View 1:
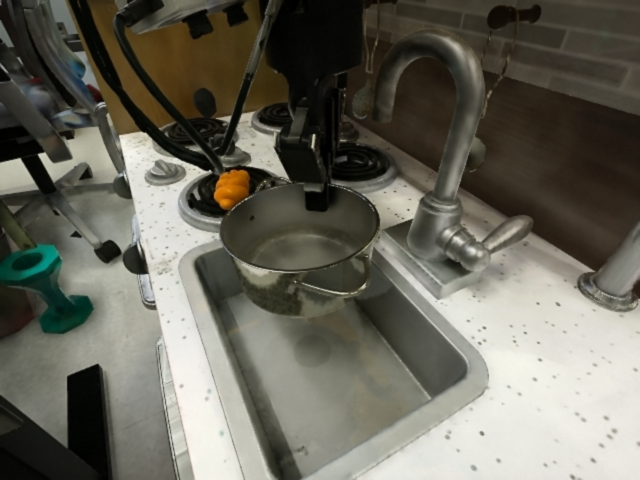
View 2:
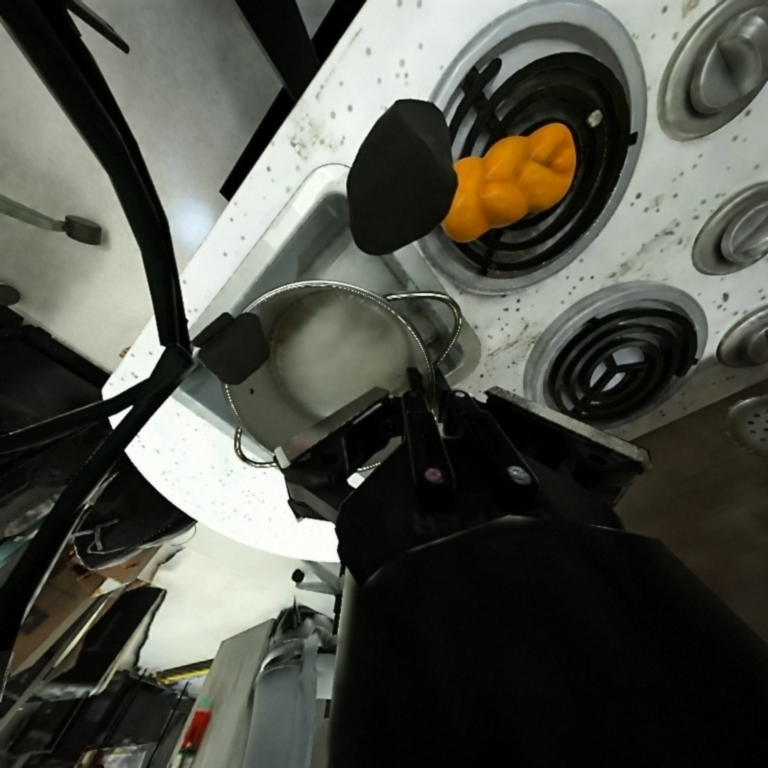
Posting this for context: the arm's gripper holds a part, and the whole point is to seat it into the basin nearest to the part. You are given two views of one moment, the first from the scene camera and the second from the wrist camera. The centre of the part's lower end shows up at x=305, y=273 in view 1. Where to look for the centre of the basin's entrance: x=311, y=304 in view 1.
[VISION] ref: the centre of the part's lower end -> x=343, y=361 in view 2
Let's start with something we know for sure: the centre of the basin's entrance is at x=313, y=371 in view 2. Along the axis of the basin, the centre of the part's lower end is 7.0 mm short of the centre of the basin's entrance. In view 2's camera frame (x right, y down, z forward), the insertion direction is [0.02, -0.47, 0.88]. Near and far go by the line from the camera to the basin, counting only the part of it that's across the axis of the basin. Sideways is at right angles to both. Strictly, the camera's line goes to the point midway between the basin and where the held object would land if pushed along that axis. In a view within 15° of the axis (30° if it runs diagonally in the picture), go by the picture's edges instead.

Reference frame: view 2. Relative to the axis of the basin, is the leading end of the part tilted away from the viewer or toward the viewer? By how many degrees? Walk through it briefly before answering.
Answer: Leading end at x=343, y=361
50 mm back along its center line: x=333, y=387
If it were straight, that would be at x=331, y=391
The difference has a component of 4.3 px toward the viewer
At about 1.3 px/mm, that's 4.3 / 1.3 = 3.3 mm
Its rear end leans asin(3.3 / 50) = 4° that way, so its leading end points away from the viewer
So: Away, 4°

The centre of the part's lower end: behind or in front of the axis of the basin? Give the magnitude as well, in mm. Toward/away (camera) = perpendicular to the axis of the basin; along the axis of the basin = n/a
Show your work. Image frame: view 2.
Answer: View 2: leading end at x=343, y=361, basin at x=313, y=371
View 1: leading end at x=305, y=273, basin at x=311, y=304
Let g be the gap along the axis, d the offset away from view 2's camera, and s the offset to the right in view 2
s ≈ 18.1 mm
In view 2 it looks -20.3 mm out along the axis: 0.51 g + 0.86 d - 0.07 s = -20.3
In view 1 it looks 28.7 mm out along the axis: 0.63 g - 0.56 d + 0.54 s = 28.7
Solving: g = 6.8 mm, d = -26.2 mm
So: In front, 26.2 mm
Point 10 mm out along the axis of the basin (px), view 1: x=311, y=297
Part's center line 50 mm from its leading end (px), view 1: x=300, y=230
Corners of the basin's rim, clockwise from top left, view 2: x=337, y=179, x=471, y=358, x=301, y=476, x=169, y=383
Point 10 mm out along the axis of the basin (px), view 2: x=310, y=376
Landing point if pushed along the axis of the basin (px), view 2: x=345, y=358
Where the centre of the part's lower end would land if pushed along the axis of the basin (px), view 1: x=305, y=278

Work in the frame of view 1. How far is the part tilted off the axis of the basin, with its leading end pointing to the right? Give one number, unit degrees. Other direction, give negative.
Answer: +3

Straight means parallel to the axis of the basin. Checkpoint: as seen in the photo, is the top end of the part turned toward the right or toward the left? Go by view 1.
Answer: left
